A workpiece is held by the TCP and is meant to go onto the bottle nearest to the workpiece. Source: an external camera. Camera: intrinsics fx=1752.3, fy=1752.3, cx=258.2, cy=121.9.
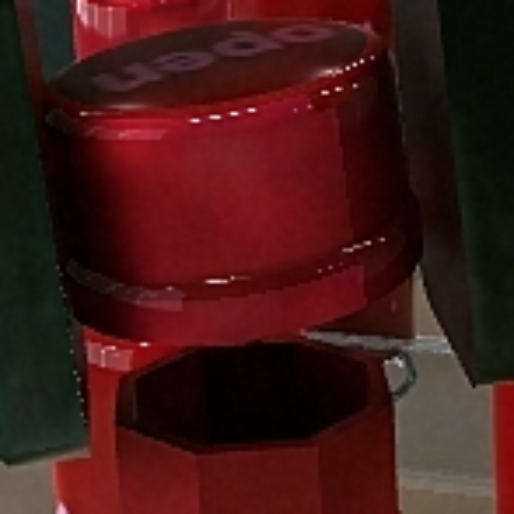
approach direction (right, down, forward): [0.06, 0.96, 0.26]
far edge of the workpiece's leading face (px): (238, 205)
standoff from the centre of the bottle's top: 1.10 cm
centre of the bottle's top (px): (252, 390)
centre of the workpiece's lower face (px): (243, 266)
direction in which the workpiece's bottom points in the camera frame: [0.14, 0.95, 0.29]
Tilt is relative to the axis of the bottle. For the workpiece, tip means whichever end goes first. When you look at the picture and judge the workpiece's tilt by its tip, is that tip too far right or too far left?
The tip is too far right.
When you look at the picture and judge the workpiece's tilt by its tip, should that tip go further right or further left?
The tip should go further left.
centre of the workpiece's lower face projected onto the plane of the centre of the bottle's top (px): (251, 392)
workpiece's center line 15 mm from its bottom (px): (216, 88)
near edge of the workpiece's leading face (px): (248, 340)
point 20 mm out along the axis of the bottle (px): (237, 157)
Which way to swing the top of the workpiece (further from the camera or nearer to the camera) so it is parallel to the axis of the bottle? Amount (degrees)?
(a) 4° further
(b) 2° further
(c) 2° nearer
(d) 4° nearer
b
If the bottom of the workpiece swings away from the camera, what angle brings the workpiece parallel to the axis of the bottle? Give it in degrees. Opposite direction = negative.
-2
